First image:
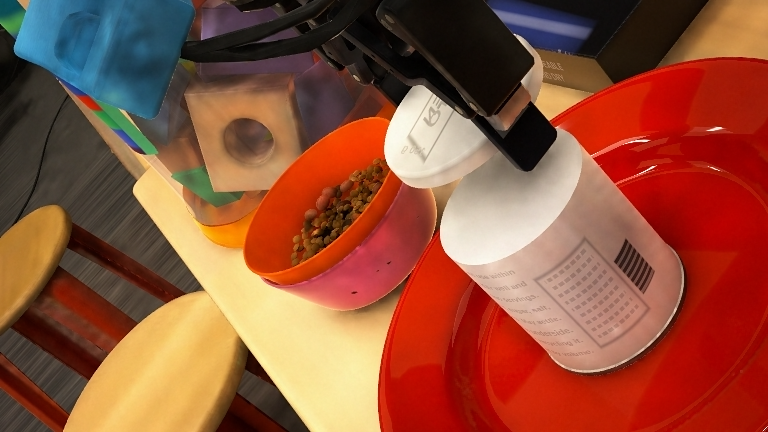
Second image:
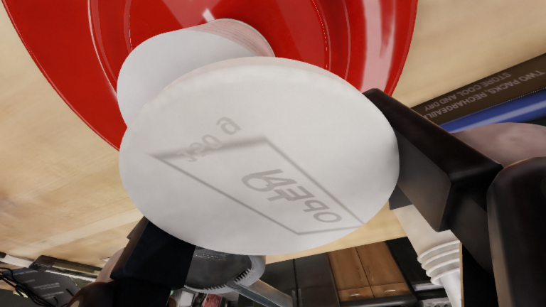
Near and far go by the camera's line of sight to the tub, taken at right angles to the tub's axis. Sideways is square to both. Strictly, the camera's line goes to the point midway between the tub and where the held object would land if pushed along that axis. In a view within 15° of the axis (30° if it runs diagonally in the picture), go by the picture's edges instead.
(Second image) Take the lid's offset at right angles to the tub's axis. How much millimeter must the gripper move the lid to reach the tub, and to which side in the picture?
24.5 mm to the left
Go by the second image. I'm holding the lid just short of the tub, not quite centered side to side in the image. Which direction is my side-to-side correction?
Leftward.
